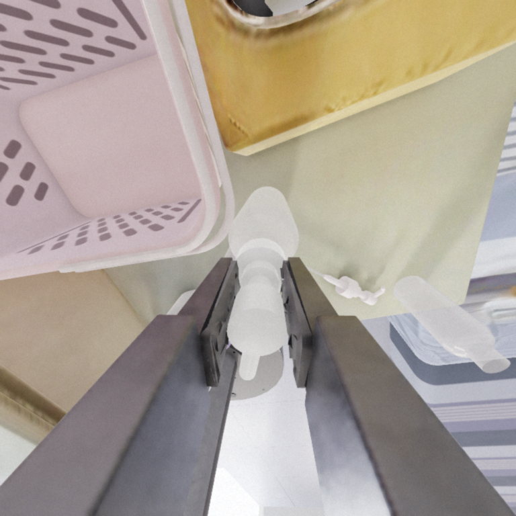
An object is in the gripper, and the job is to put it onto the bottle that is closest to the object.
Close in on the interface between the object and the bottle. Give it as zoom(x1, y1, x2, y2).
zoom(160, 150, 360, 350)
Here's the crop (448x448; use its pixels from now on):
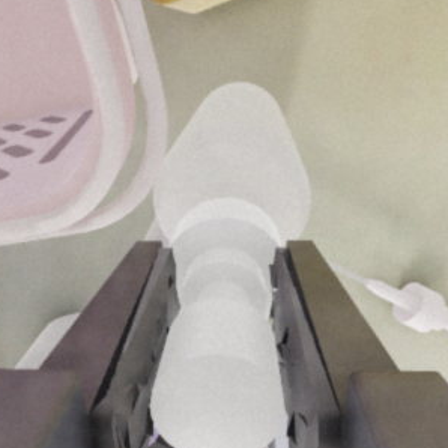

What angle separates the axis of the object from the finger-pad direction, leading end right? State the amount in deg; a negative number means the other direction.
1

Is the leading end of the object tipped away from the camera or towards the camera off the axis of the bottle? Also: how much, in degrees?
away, 4°

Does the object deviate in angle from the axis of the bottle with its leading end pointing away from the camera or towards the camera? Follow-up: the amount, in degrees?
away, 4°

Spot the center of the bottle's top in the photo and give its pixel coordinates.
[229, 220]

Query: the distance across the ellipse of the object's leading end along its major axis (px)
109 px

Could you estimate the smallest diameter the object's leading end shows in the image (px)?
100 px

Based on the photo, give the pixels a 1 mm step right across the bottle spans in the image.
3.8

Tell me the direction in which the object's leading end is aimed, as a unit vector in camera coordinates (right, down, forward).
[0.05, -0.38, 0.92]

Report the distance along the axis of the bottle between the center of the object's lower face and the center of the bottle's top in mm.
15.5 mm

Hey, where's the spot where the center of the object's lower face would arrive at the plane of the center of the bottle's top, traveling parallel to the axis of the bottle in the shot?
[229, 222]

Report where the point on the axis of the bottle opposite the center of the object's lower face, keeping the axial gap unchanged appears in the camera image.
[226, 248]
